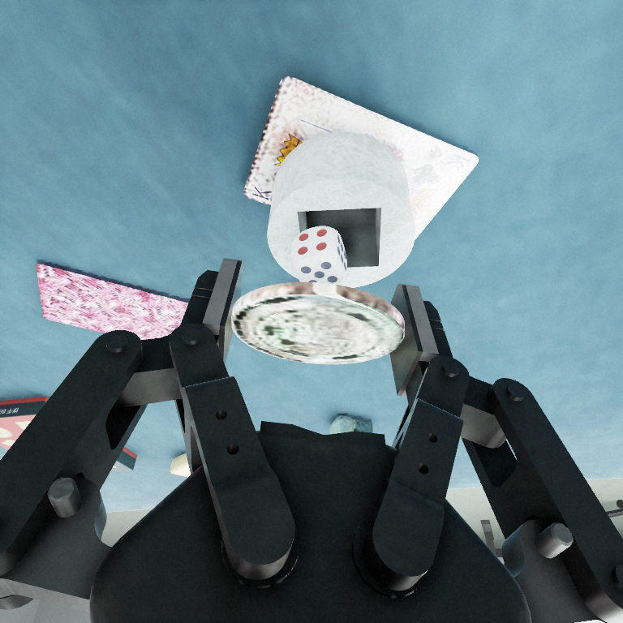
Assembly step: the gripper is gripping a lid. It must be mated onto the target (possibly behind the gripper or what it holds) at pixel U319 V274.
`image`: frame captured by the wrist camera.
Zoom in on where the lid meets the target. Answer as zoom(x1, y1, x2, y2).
zoom(150, 230, 400, 480)
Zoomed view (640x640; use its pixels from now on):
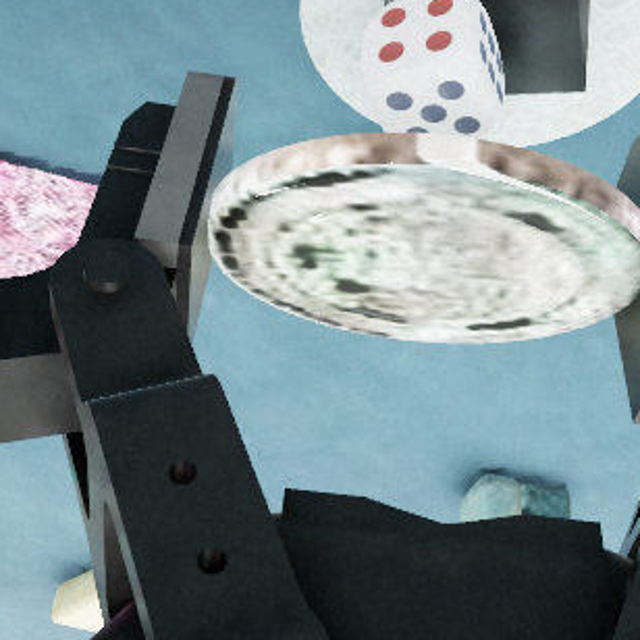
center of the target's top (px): (433, 113)
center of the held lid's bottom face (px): (428, 243)
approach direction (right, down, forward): [0.04, -0.79, 0.61]
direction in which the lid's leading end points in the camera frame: [0.08, -0.89, 0.44]
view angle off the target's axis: 47°
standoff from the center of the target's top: 1.97 cm
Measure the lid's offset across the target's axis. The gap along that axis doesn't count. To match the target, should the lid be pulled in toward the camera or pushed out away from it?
Pulled in
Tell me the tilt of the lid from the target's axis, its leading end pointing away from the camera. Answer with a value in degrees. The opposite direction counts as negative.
-11
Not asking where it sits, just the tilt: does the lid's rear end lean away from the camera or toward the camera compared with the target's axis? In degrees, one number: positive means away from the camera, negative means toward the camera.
11
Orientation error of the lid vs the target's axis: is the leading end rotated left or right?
right
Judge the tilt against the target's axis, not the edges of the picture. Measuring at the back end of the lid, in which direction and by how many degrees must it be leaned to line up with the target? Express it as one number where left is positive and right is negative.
-2°
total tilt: 12°
